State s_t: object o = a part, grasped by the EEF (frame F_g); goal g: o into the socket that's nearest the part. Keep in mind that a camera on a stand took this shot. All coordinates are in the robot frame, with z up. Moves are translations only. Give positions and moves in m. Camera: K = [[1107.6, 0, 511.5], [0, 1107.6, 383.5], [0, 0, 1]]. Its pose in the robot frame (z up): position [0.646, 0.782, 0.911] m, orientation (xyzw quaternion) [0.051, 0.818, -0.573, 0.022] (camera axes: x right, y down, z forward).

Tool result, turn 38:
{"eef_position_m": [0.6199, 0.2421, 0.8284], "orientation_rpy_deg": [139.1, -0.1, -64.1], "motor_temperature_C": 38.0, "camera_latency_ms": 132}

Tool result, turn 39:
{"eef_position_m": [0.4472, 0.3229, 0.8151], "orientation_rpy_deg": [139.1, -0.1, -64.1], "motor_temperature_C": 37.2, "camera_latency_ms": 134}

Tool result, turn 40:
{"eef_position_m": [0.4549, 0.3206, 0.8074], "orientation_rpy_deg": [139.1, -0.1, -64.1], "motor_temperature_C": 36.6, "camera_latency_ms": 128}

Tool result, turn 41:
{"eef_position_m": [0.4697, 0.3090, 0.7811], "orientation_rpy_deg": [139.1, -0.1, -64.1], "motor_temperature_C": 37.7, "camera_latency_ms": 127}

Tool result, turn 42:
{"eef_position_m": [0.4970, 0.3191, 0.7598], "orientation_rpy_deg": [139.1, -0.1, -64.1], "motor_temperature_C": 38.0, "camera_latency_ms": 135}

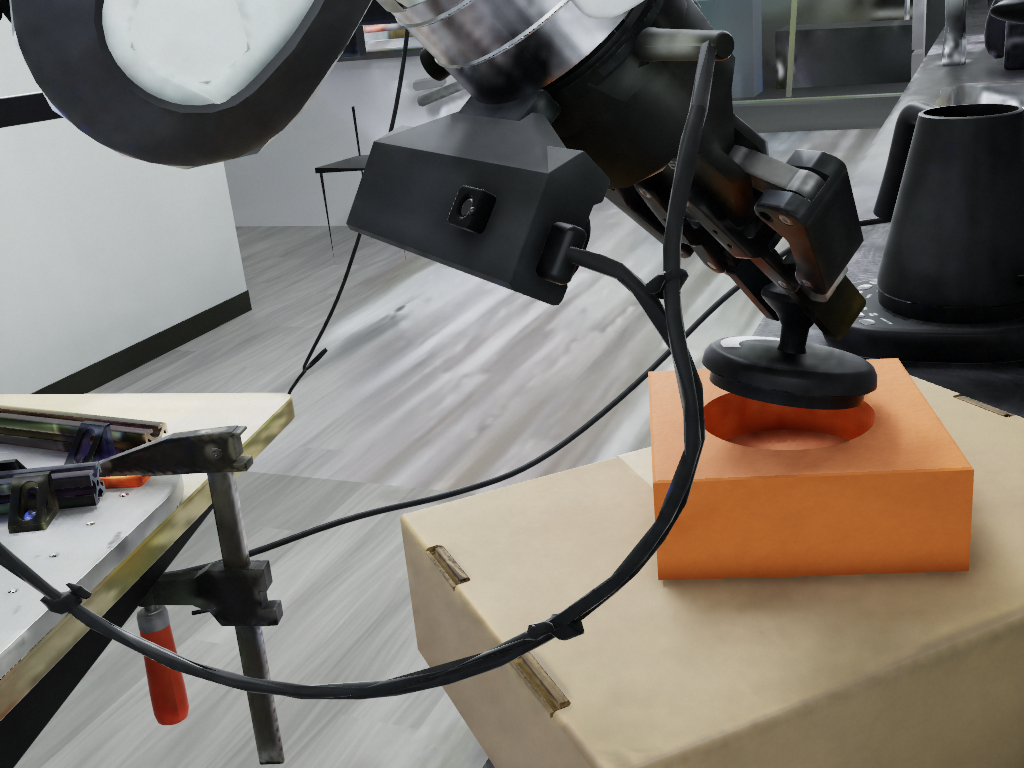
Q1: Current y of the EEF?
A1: 0.3191
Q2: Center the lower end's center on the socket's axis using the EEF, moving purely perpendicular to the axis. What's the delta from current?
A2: [0.0002, 0.0008, 0.0000]
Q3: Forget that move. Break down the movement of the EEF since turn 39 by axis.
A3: [0.0498, -0.0038, -0.0553]
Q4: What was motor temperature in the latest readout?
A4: 38.0 C
